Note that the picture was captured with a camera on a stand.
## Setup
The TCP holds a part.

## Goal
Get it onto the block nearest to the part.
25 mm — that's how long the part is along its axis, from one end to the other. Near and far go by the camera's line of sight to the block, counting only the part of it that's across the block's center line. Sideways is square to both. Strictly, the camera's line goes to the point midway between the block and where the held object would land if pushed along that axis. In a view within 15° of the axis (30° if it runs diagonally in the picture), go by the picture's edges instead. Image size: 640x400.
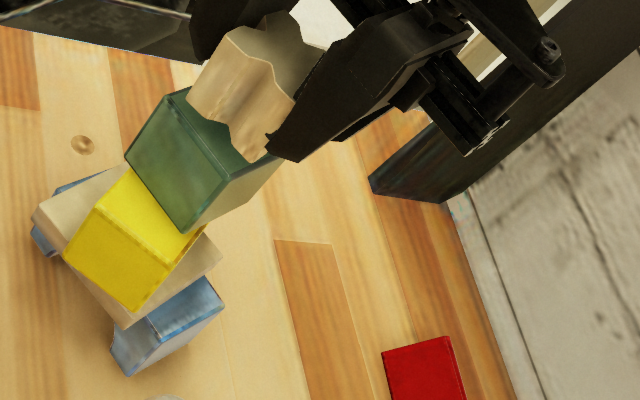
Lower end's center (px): (244, 113)
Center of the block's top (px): (232, 121)
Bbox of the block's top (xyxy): [162, 68, 297, 180]
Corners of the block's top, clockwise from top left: (162, 93), (235, 68), (297, 148), (229, 180)
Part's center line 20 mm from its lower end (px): (279, 65)
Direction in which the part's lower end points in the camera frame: [-0.49, 0.55, 0.68]
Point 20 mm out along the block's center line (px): (267, 76)
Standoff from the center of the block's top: 8.1 mm
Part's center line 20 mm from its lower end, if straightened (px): (281, 66)
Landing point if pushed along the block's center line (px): (230, 131)
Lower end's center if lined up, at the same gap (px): (246, 104)
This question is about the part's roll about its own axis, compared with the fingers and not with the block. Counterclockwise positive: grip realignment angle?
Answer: -9°
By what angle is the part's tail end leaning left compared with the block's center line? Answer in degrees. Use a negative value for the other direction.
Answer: 2
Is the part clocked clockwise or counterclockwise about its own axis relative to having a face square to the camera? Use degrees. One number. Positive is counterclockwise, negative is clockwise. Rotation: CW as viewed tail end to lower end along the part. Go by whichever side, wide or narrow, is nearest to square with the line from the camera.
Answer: -14
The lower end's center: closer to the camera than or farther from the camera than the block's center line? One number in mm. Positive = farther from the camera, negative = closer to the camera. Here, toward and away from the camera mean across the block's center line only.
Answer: -3.6
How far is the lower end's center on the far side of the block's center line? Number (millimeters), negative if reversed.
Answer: -3.6
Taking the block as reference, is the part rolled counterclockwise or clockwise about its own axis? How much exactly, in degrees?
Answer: Counterclockwise, 8°
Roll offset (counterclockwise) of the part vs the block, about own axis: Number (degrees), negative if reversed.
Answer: 8
